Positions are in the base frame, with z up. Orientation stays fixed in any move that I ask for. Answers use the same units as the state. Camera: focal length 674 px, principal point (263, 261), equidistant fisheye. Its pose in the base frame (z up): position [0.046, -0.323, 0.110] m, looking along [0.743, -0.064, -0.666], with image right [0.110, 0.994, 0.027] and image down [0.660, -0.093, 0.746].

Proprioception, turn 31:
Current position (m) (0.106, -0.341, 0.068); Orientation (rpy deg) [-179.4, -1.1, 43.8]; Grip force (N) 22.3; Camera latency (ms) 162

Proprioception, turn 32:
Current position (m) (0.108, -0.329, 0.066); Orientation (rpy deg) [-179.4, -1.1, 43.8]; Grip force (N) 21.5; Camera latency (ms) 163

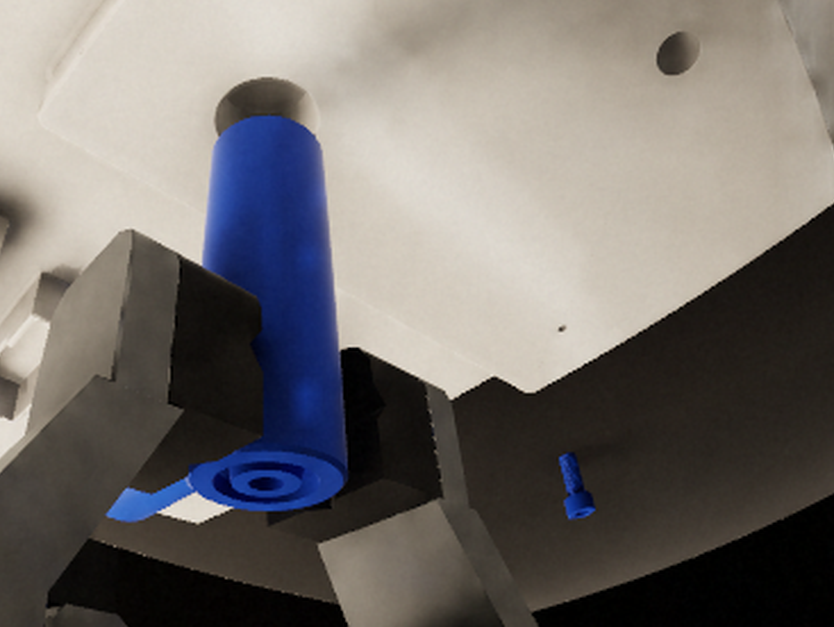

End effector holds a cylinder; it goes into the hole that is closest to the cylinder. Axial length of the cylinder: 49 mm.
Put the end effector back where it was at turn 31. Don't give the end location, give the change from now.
(-0.002, -0.012, 0.002)
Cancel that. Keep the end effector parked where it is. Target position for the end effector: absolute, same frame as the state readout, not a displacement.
(0.108, -0.329, 0.066)
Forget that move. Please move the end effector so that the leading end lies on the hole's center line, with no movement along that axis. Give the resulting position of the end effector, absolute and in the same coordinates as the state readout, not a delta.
(0.112, -0.329, 0.066)
